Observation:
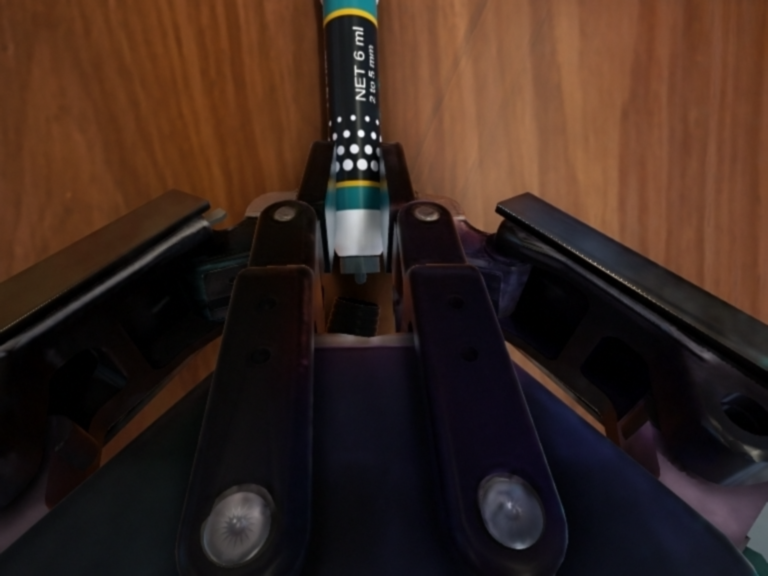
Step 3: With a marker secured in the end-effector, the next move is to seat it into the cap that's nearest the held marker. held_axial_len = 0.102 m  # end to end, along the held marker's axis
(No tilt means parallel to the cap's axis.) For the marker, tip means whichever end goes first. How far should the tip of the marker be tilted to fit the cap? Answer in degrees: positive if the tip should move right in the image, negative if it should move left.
-14°
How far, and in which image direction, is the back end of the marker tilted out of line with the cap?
14° to the left
